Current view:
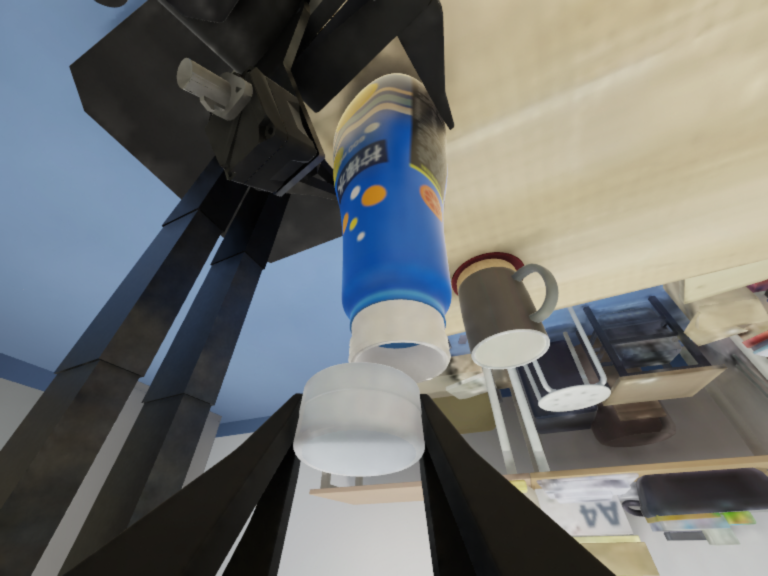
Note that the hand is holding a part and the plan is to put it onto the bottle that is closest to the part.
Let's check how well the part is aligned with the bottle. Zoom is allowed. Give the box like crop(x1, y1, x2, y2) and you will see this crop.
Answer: crop(220, 260, 530, 570)
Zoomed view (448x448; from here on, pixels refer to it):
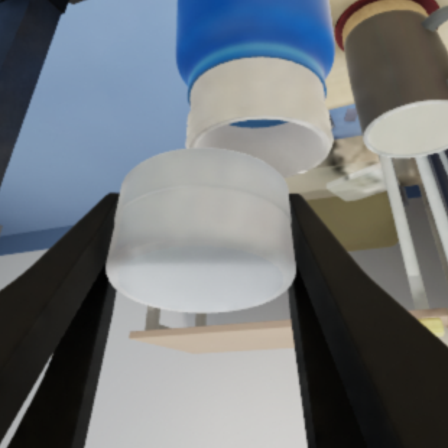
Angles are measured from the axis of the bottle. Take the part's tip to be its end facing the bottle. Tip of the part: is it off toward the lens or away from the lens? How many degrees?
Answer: Away from the lens, 8.2°
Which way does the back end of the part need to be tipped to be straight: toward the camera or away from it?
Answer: The back end needs to be tipped away from the camera.
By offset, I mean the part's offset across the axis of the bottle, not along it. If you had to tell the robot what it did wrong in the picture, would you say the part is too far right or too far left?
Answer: I'd say it's too far left.
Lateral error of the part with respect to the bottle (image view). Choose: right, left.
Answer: Left
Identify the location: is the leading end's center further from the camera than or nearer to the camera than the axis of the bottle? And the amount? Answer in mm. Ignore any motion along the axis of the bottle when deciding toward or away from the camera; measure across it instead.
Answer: 11.0 mm further
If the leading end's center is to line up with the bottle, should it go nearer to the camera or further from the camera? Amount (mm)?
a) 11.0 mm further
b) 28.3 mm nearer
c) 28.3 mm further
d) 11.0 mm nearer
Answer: d
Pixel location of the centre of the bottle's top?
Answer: (259, 152)
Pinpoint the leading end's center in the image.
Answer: (205, 195)
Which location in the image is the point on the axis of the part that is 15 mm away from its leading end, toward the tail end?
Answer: (202, 257)
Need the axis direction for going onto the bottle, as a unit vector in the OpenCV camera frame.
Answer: [-0.01, -0.76, 0.66]
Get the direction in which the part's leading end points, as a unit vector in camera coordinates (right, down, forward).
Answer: [-0.01, -0.65, 0.76]
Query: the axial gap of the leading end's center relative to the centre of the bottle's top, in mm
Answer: 6.0
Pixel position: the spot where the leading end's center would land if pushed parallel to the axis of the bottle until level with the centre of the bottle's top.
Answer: (206, 172)
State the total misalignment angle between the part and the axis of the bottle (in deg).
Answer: 8.2
